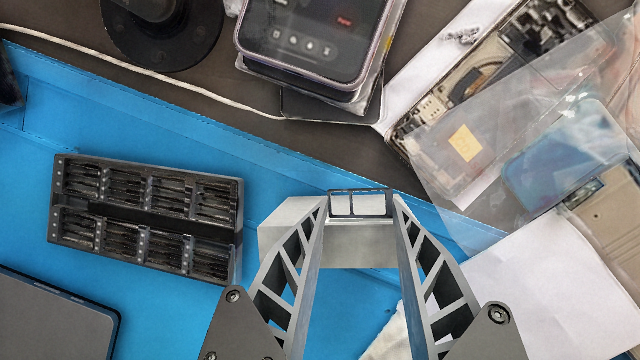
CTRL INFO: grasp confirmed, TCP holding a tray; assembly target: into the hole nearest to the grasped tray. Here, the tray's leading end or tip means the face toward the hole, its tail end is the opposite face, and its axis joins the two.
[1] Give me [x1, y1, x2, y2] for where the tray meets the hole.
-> [250, 170, 410, 330]
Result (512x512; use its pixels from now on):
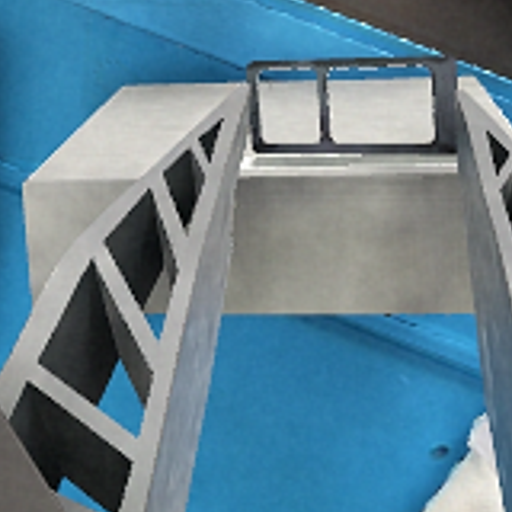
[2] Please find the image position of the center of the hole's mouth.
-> (357, 160)
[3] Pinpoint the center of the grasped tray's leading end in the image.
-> (355, 156)
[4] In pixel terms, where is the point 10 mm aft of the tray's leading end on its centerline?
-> (353, 88)
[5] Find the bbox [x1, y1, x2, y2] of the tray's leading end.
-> [251, 154, 461, 158]
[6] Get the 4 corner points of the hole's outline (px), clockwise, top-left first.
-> (251, 157), (464, 153), (469, 163), (248, 167)
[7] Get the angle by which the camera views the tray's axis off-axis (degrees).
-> 88.5°
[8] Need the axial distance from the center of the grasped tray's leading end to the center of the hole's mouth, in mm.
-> 6 mm
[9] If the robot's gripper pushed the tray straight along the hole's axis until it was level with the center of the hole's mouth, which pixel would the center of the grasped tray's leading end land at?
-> (356, 194)
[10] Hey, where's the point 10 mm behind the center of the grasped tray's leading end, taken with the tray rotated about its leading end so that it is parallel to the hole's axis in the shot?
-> (353, 90)
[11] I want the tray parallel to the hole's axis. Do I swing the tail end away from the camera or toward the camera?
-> toward
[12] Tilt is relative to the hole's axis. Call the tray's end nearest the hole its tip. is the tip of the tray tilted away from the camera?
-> no
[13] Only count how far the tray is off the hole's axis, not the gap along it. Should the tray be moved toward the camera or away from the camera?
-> away from the camera
